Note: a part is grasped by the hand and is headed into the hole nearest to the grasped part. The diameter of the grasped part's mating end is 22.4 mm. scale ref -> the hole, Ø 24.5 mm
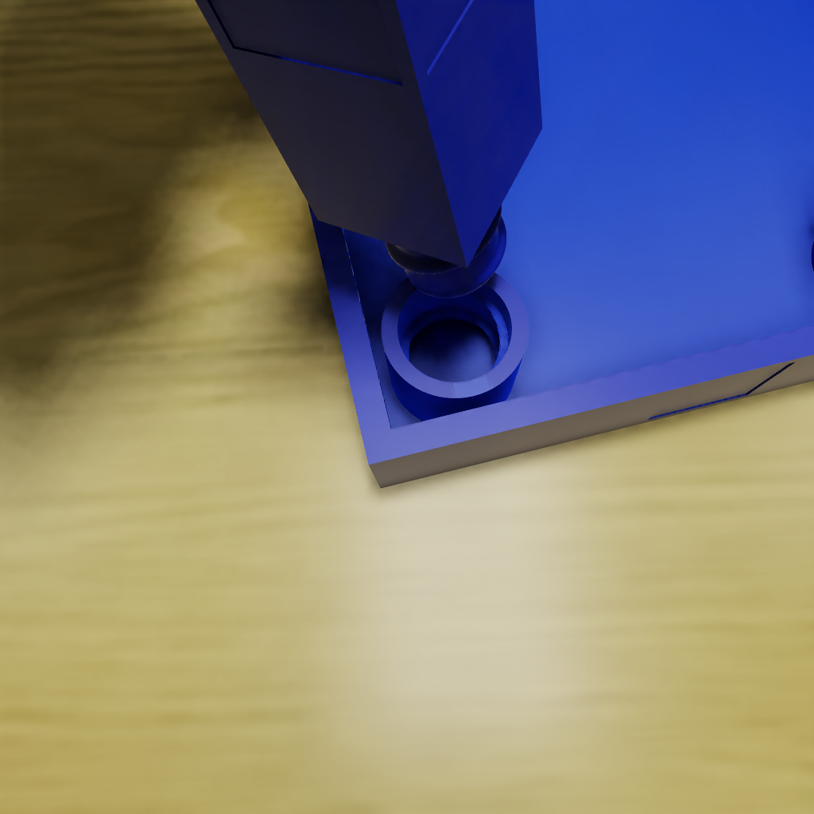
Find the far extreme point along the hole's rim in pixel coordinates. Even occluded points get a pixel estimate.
(456, 275)

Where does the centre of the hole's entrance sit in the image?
(454, 327)

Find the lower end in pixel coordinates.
(452, 257)

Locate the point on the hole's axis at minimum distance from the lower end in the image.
(455, 309)

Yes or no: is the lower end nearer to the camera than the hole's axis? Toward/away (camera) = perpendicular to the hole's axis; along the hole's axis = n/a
no

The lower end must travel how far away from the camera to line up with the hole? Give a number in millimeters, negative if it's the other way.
-11.4

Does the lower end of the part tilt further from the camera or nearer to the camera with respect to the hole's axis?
nearer

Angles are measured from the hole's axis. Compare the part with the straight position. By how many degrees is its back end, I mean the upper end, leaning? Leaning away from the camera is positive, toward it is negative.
+5.6°

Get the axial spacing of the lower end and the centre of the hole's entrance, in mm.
9.7 mm

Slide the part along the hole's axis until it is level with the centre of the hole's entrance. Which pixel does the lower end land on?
(451, 279)

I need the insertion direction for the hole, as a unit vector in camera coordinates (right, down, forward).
[0.04, 0.28, 0.96]

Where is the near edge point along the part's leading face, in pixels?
(449, 301)

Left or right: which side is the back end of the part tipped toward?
Left

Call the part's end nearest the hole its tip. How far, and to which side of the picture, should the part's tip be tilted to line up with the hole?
10.9° to the left

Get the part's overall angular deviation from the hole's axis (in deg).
12.2 degrees
